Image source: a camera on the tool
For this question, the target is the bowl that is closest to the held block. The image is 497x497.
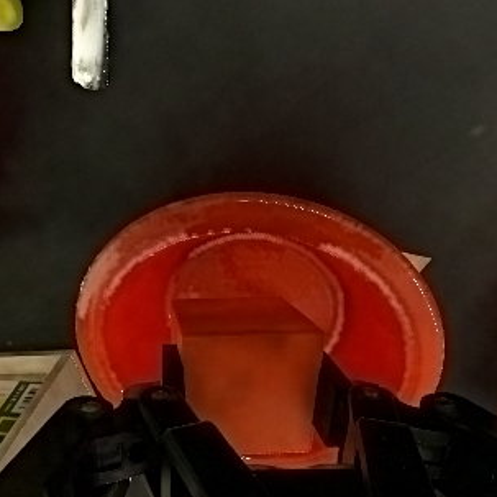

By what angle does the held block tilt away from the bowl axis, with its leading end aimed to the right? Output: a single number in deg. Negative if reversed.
-13.8

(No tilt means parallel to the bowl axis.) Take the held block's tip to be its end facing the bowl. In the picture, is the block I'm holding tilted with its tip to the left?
Yes

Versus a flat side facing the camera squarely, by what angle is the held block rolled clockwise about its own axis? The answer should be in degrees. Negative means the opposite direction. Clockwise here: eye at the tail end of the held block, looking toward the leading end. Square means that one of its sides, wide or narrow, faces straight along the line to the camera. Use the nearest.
+18.3

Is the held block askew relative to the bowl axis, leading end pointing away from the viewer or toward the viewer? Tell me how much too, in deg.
17.8° away

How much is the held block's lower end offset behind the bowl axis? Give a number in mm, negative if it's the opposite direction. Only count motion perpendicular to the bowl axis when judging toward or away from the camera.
-27.1

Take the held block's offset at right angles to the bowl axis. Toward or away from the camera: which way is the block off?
Toward the camera

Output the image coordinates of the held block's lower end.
(225, 349)

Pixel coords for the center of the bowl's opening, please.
(240, 368)

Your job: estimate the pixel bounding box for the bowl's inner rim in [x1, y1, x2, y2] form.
[99, 231, 407, 462]

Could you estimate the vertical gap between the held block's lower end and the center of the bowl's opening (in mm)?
18.9

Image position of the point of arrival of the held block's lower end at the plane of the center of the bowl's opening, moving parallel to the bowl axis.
(231, 322)

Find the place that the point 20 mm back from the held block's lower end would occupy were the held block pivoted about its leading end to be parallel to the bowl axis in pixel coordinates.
(217, 381)

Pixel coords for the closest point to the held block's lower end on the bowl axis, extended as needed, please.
(235, 396)
